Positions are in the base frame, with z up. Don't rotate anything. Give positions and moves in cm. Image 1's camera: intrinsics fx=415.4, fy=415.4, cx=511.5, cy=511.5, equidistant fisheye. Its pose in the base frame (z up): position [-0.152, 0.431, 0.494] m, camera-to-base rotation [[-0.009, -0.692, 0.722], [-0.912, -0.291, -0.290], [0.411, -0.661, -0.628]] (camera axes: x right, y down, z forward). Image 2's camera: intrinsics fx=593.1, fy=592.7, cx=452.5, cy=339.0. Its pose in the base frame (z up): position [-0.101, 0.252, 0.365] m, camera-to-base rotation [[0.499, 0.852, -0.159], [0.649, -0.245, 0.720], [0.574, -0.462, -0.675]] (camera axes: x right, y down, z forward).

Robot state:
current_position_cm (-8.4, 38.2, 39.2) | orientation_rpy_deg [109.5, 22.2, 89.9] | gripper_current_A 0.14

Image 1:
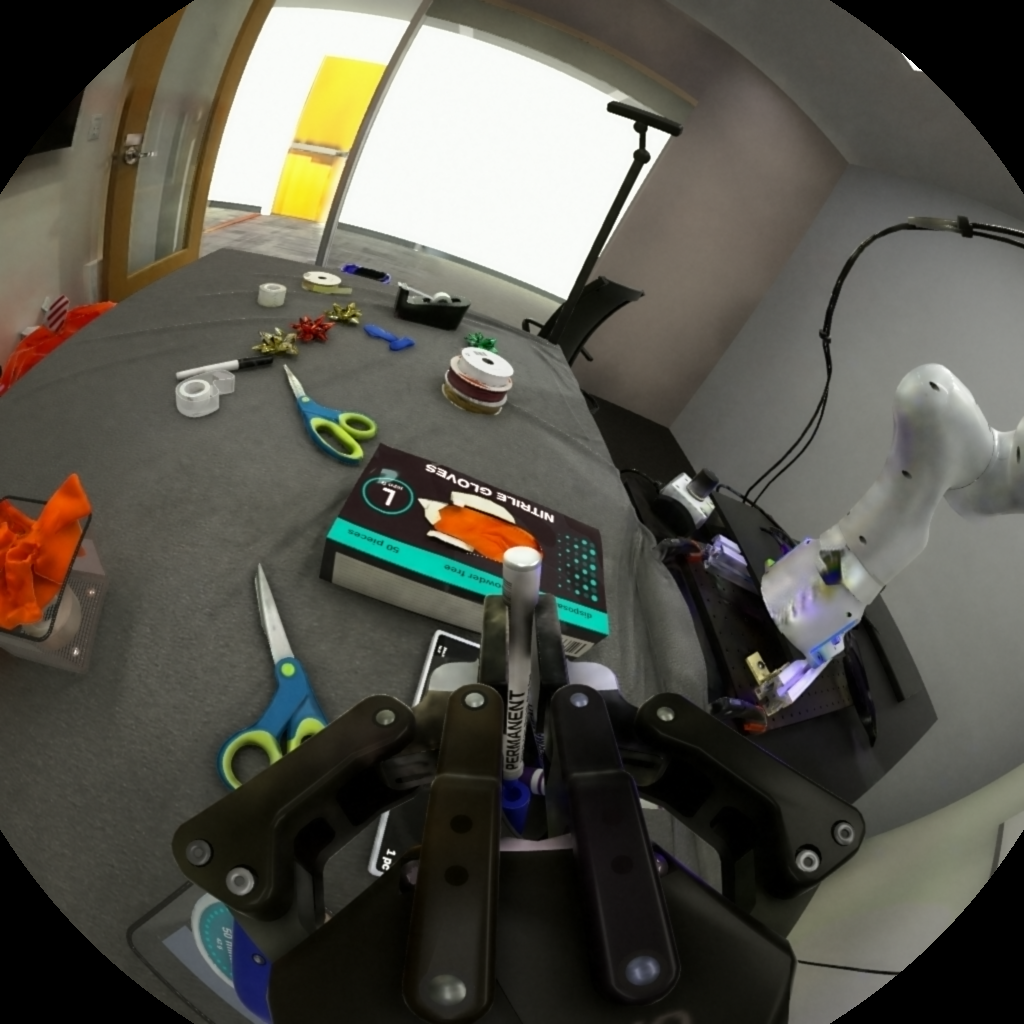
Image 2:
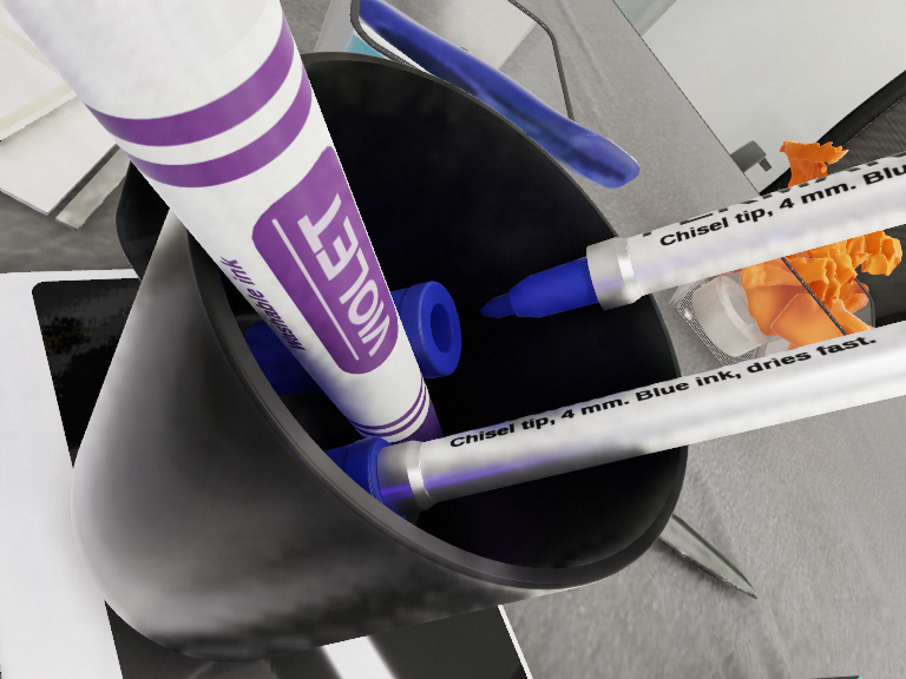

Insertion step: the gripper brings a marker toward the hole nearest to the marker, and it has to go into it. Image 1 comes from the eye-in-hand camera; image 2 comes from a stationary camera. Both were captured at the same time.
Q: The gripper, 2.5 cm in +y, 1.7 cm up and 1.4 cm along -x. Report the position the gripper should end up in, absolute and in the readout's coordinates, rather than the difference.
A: (-9.8, 40.7, 40.9)

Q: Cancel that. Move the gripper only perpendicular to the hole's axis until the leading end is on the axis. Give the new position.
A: (-8.2, 38.0, 39.2)
